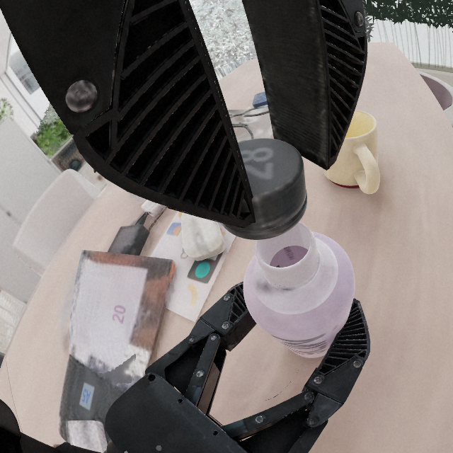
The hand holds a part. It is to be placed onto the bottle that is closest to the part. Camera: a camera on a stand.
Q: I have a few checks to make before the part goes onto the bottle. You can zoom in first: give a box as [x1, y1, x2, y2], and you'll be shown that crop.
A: [180, 130, 360, 310]
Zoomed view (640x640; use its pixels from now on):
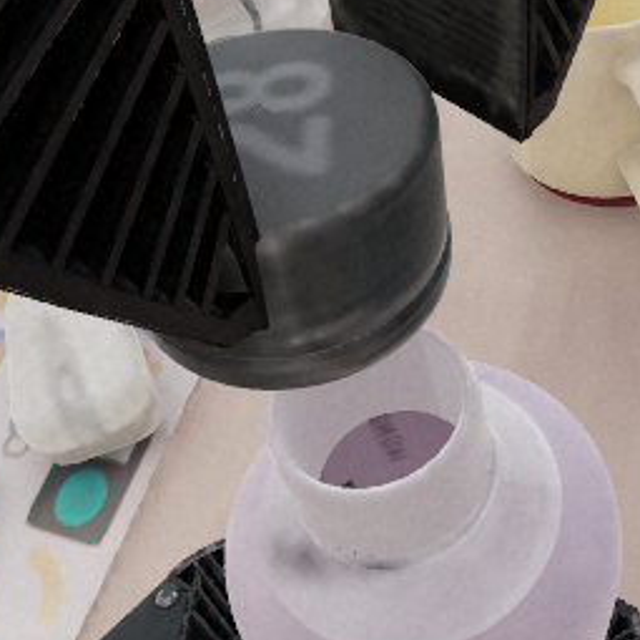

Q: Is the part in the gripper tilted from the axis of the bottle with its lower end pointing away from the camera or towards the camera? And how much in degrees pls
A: Away, 3 degrees

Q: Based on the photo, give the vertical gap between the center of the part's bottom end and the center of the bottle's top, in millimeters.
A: 20.5 mm

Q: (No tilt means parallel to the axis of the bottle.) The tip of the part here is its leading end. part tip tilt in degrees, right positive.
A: -7

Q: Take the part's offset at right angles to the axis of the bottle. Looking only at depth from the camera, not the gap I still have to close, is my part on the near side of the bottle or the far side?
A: It's on the far side.

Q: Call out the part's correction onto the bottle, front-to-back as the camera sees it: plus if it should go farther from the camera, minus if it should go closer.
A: -4.1 mm

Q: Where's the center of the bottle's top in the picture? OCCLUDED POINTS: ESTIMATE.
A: (367, 401)

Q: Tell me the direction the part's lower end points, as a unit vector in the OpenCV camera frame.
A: [0.28, 0.61, 0.74]

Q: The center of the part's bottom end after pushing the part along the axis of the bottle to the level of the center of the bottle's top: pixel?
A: (342, 380)

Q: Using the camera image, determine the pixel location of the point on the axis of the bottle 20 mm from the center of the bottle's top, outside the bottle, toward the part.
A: (321, 283)

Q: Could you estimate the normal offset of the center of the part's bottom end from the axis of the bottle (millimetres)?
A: 4.5 mm
